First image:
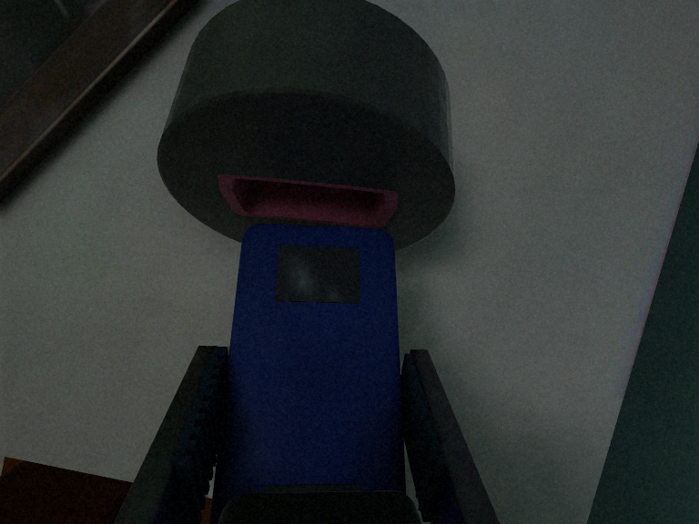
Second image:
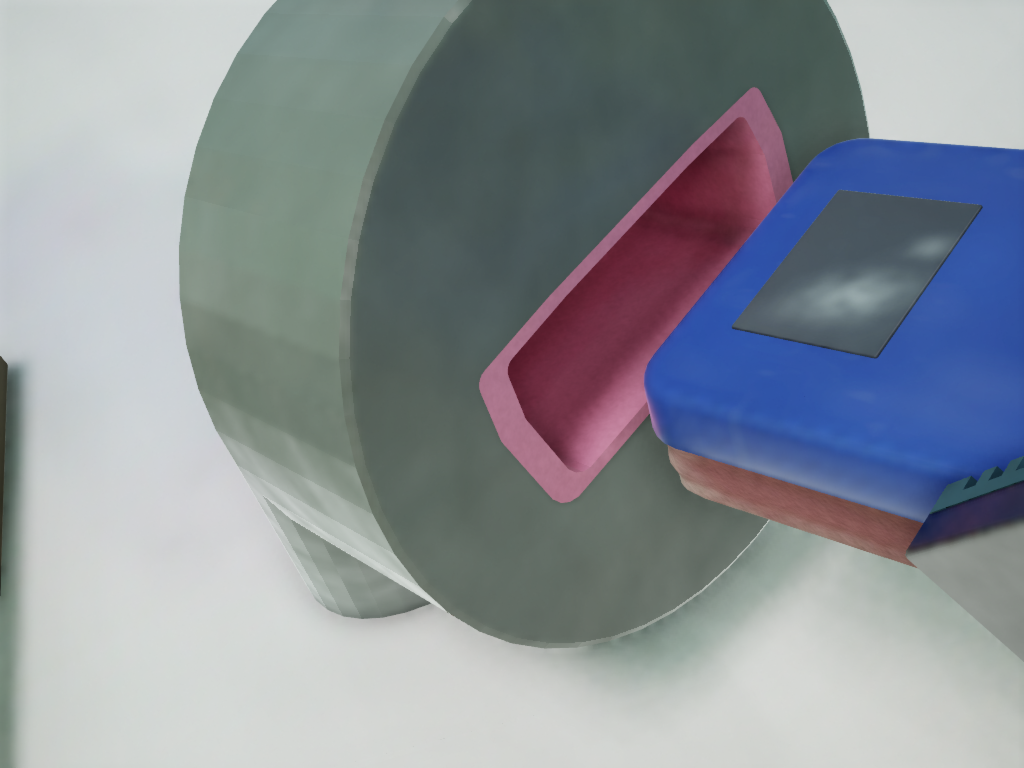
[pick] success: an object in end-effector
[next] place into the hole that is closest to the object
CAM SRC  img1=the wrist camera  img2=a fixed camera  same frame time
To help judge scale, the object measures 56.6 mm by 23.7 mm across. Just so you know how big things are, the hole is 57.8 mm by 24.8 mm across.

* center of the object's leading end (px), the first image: (319, 235)
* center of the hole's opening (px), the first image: (309, 203)
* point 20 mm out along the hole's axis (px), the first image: (303, 250)
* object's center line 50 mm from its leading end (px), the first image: (315, 367)
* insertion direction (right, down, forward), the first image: [0.07, -0.91, 0.40]
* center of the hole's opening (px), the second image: (659, 294)
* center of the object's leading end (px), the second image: (747, 309)
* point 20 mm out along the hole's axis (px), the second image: (770, 320)
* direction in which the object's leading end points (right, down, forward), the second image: [-0.70, -0.20, 0.68]
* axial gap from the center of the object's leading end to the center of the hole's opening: 10.8 mm
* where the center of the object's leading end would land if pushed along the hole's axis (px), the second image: (690, 295)
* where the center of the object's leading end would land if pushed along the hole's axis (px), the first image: (322, 211)

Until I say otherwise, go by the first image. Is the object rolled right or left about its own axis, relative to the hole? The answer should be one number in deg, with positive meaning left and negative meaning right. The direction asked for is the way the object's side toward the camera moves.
-1

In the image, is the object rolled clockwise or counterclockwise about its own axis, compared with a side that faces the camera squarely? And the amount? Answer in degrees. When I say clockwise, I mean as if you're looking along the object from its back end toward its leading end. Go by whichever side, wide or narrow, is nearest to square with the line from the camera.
clockwise, 1°

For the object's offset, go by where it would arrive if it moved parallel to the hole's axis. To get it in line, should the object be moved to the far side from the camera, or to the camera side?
To the camera side, 4.5 mm.

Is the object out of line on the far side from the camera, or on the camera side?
On the far side from the camera, 4.5 mm.

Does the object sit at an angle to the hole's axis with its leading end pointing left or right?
left

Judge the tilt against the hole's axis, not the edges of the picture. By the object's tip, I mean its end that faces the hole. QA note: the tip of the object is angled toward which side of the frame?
Left

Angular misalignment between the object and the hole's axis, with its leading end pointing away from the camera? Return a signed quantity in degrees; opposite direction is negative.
-1

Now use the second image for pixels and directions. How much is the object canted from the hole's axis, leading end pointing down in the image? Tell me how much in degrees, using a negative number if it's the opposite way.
2

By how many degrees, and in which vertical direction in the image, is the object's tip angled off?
2° down
